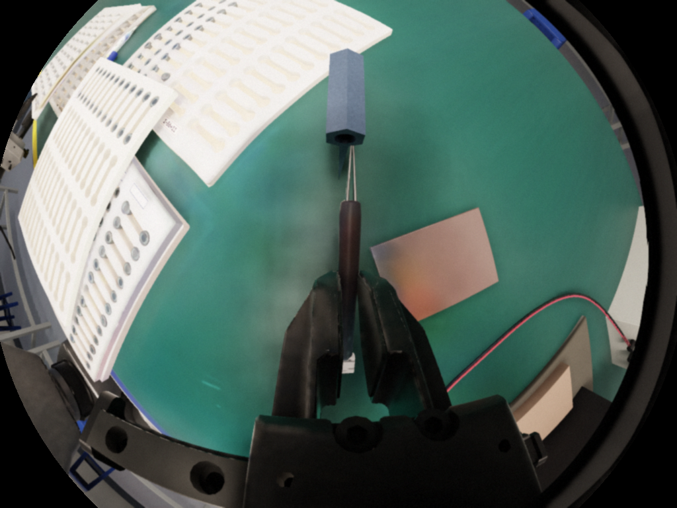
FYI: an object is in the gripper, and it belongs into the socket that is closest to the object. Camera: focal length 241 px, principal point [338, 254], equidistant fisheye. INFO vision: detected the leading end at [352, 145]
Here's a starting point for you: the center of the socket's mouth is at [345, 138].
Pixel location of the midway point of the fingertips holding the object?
[347, 275]
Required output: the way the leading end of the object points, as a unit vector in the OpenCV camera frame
[0.02, -0.96, -0.26]
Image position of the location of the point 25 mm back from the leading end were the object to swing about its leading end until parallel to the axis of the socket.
[351, 207]
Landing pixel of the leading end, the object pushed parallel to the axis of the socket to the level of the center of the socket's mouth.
[352, 133]
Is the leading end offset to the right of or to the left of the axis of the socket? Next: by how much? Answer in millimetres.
2.9 mm right
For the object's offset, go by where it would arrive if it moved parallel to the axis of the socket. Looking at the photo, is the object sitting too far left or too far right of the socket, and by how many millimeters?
Too far right, 2.9 mm
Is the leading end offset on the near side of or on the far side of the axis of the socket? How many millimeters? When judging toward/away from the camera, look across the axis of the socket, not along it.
5.3 mm to the near side
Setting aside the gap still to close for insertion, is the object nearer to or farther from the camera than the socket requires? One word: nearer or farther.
nearer
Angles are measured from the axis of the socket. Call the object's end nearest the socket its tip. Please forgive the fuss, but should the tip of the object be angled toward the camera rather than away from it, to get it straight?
No
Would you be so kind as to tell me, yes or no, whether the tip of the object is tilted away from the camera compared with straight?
No
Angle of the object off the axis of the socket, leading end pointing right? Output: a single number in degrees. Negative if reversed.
1
